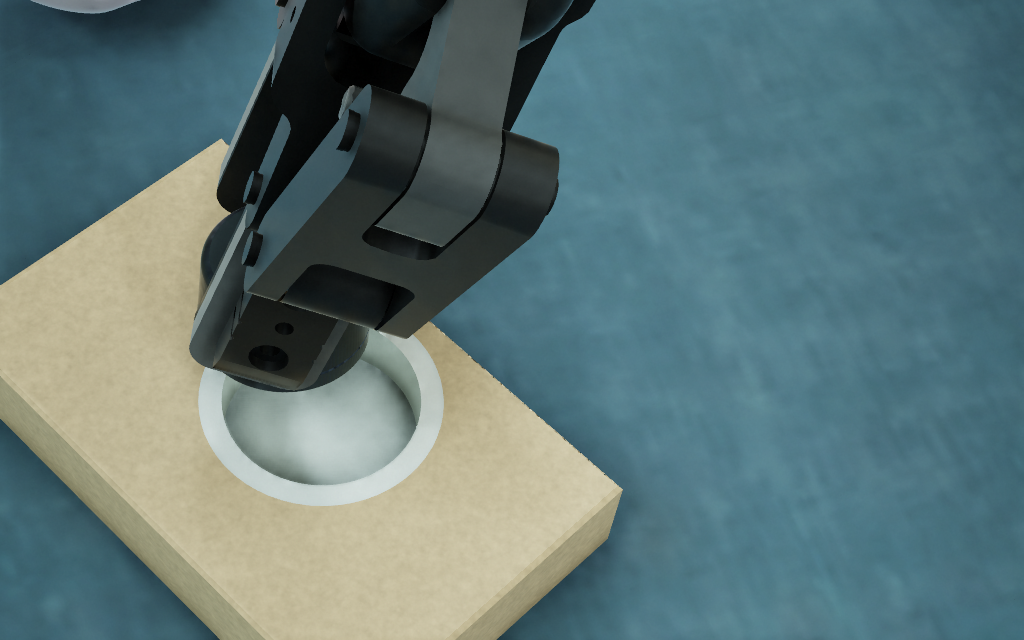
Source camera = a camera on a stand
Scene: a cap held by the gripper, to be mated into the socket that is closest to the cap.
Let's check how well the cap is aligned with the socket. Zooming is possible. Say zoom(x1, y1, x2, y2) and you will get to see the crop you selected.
zoom(0, 80, 510, 590)
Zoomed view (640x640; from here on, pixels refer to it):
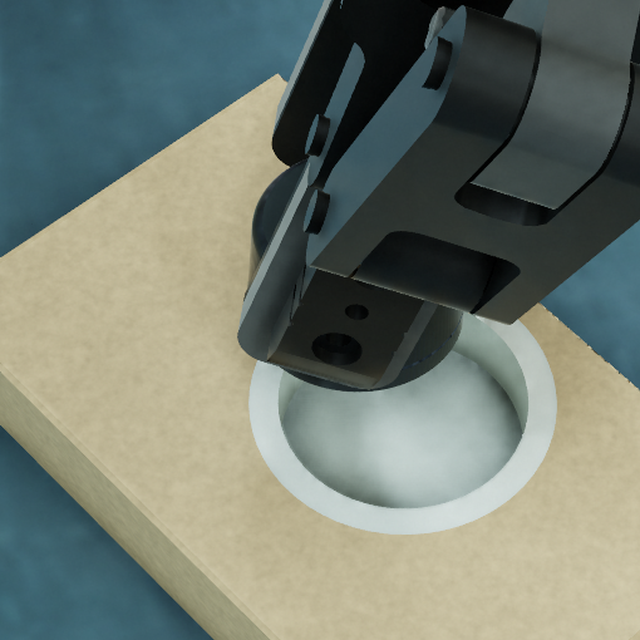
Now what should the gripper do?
Swing the cap's back end 6° towards the camera, pivoting on its leading end. Move the cap 7.1 mm right and 13.1 mm towards the camera. Then slide it straight in.
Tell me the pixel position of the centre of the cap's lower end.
(356, 310)
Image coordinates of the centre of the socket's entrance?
(404, 399)
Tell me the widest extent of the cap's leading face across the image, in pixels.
216 px
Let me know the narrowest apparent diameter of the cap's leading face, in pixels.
163 px
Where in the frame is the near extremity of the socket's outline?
(401, 508)
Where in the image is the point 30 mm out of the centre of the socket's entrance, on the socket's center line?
(409, 277)
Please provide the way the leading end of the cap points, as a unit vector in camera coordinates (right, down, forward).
[-0.11, 0.65, 0.75]
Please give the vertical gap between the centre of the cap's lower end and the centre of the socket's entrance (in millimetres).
2.9 mm
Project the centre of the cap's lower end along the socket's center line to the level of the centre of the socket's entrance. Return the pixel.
(356, 321)
